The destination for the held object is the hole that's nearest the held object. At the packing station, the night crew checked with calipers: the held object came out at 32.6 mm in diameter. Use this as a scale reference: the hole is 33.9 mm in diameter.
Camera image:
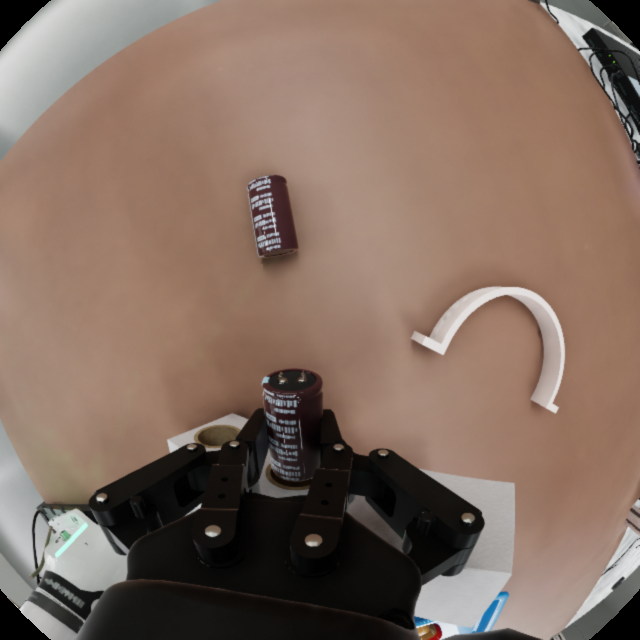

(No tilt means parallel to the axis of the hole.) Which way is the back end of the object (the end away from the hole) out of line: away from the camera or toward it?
Toward it
